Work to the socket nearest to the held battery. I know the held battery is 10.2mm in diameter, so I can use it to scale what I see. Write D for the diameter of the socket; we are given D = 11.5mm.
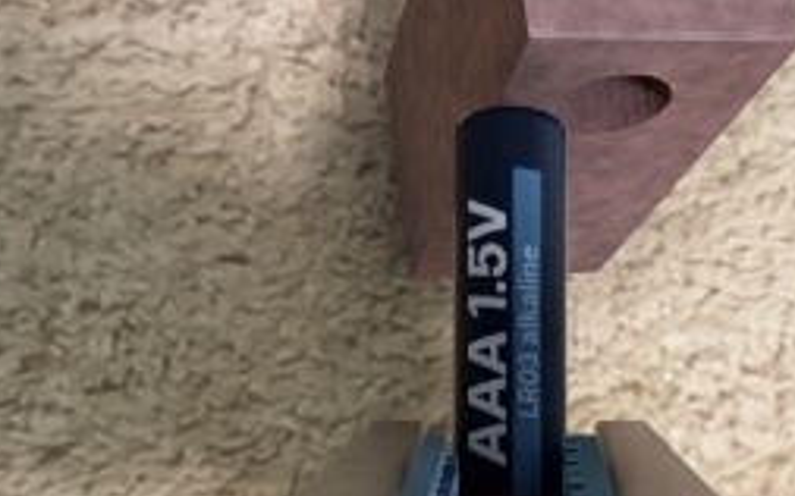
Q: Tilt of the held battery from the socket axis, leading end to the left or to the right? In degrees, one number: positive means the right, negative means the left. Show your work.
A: Leading end at (510, 127)
30 mm back along its center line: (510, 460)
If it were straight, that would be at (553, 458)
The difference has a component of 42.5 px to the left
At about 11.06 px/mm, that's 42.5 / 11.06 = 3.8 mm
Its back end leans asin(3.8 / 30) = 7° that way, so its leading end points to the right
=> 7

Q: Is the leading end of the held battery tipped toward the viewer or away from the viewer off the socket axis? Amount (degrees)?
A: Away, 1°

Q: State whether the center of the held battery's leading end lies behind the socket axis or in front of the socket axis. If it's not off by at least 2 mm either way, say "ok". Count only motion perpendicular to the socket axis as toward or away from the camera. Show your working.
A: Leading end at (510, 127), socket at (610, 105)
Gap along the axis ≈ 2.9 mm
Pushed straight in, it lands at (506, 95)
Its miss has a component of 27.8 px toward the viewer
Scale that way ≈ 5.03 px/mm
Offset = 27.8 / 5.03 = 5.5 mm
=> In front
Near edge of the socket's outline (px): (609, 75)
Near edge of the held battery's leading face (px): (504, 100)
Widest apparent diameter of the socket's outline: 124 px
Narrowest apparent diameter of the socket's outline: 55 px
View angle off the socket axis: 66°
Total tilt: 7°
